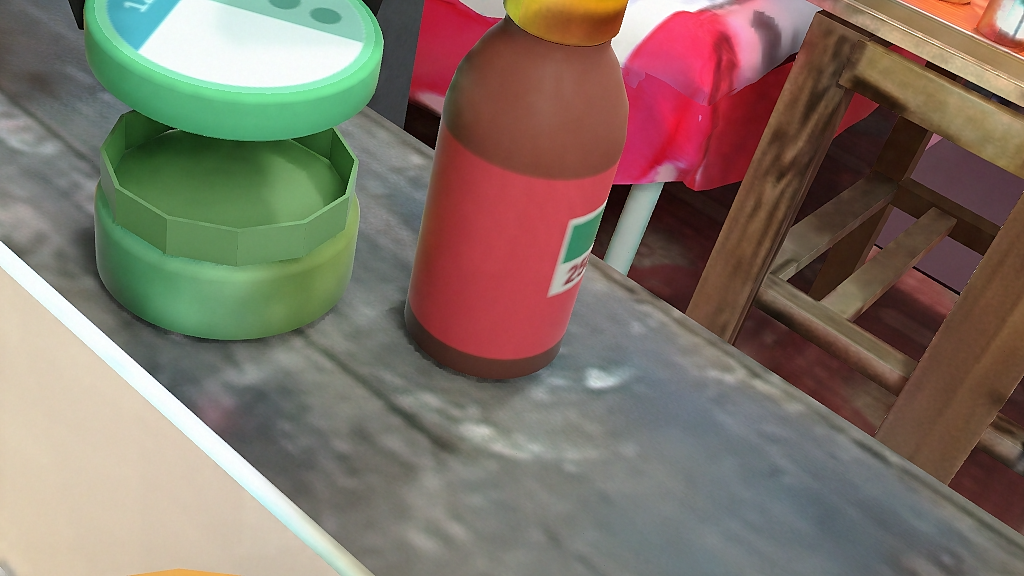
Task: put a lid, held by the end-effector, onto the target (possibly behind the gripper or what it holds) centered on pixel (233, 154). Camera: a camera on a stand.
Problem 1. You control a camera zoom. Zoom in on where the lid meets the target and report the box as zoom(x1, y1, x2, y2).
zoom(20, 0, 500, 480)
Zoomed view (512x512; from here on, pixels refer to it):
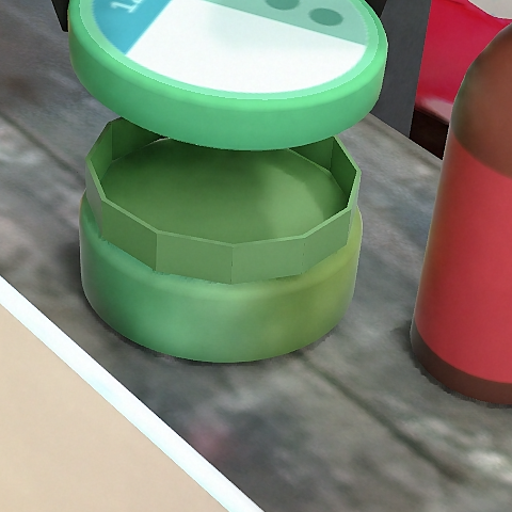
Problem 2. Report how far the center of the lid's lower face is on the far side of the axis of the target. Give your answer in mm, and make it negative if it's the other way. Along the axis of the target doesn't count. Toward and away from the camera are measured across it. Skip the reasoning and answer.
+8.2
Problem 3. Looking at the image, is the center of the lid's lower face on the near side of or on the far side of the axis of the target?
far side
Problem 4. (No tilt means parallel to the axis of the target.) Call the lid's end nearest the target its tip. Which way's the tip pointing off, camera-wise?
Away from the camera.
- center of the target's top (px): [227, 165]
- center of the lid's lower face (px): [230, 64]
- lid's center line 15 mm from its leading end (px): [234, 19]
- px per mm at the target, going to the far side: 1.8
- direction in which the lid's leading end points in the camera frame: [-0.23, 0.72, 0.65]
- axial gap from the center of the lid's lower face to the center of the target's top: 30.0 mm
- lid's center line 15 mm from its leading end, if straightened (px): [233, 17]
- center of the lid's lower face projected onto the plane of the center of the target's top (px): [226, 150]
